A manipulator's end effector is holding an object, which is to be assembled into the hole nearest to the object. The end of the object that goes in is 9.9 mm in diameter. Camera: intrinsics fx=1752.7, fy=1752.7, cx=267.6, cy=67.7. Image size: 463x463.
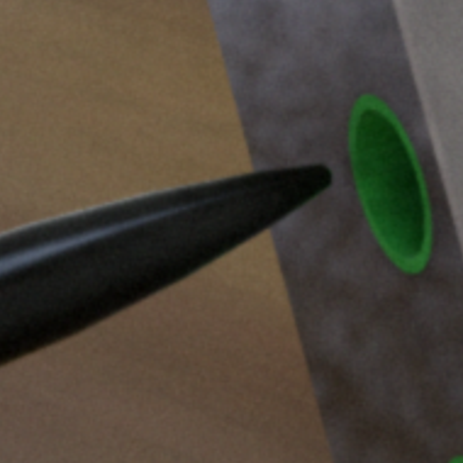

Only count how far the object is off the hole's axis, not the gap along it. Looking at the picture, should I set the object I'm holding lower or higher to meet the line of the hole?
lower
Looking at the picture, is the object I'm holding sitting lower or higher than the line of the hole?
higher
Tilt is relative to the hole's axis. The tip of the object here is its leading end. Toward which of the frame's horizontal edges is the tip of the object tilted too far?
Toward the top edge
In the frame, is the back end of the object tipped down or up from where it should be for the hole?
down
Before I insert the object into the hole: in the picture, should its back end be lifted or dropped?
Lifted
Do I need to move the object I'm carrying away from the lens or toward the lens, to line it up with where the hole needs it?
I need to move it toward the lens.
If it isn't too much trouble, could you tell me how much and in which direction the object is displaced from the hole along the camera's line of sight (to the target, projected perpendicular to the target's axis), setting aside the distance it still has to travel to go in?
5 mm away from the camera
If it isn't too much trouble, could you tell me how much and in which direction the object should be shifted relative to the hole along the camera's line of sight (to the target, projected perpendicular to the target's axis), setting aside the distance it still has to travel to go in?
5 mm toward the camera
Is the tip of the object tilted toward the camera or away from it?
toward
